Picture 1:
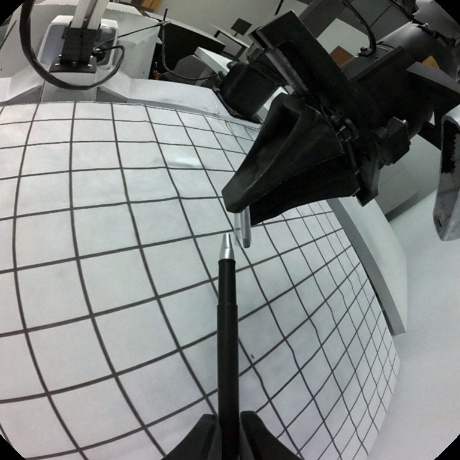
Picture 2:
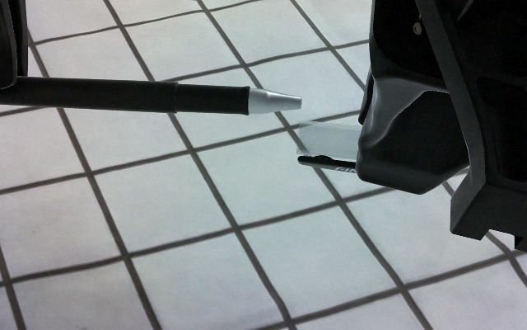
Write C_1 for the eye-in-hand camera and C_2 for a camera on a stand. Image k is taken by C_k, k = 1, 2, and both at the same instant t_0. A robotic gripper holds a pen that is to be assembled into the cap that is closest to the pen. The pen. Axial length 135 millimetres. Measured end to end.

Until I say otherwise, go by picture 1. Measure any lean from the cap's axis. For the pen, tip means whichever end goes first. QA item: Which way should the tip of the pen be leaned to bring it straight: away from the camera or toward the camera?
The tip should be leaned 3.0° away from the camera.
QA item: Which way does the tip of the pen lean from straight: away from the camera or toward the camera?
The tip leans 3.0° toward the camera.
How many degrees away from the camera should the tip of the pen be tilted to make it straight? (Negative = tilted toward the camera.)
3.0°
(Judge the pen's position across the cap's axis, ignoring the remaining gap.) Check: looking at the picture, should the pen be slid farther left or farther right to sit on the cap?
Farther right
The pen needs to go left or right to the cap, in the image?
Right
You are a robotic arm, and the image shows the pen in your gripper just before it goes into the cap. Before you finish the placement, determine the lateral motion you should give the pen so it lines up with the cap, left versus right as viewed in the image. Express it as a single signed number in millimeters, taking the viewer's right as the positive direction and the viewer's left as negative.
+8.7 mm
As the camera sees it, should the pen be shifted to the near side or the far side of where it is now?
the far side
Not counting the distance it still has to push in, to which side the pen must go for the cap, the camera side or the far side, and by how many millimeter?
To the far side, 9.7 mm.
